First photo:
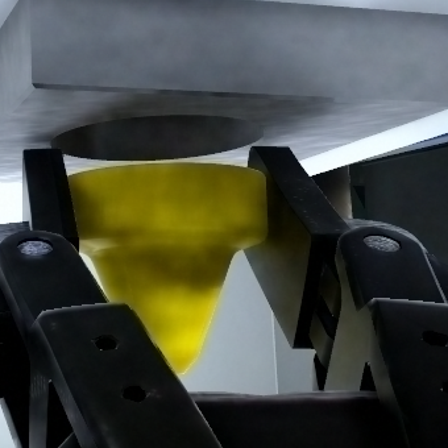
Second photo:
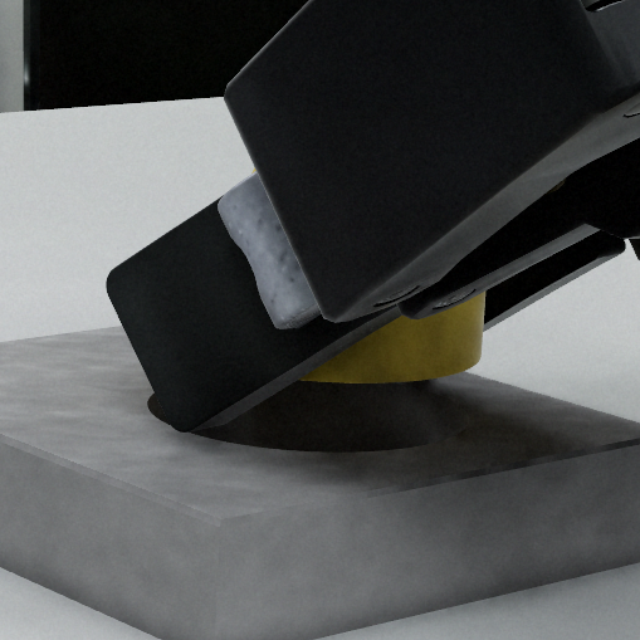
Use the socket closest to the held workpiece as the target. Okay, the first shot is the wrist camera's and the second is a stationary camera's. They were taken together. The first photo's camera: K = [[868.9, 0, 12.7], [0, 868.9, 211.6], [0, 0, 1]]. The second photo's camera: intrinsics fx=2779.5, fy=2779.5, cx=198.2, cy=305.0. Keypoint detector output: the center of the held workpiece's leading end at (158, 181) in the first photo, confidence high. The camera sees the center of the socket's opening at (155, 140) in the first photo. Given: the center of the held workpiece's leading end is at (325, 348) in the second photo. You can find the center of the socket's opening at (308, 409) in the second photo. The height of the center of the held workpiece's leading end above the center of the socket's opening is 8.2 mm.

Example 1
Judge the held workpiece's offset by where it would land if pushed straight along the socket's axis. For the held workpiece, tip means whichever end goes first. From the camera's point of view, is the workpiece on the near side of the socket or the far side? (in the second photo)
The near side.

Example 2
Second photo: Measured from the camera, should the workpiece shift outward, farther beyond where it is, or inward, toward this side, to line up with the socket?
Outward

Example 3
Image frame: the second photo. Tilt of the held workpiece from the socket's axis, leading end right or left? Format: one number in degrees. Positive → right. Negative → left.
0

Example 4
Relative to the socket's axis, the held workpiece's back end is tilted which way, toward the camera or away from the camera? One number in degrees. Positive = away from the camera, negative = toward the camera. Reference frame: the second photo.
1
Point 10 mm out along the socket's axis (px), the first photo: (158, 192)
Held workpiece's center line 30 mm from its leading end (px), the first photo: (163, 344)
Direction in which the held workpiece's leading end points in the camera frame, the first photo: [-0.01, -0.99, 0.13]
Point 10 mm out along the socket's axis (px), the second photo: (312, 331)
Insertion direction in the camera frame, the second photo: [-0.04, 0.98, 0.21]
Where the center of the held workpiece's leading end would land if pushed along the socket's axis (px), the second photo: (322, 412)
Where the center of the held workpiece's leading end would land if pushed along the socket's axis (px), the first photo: (156, 138)
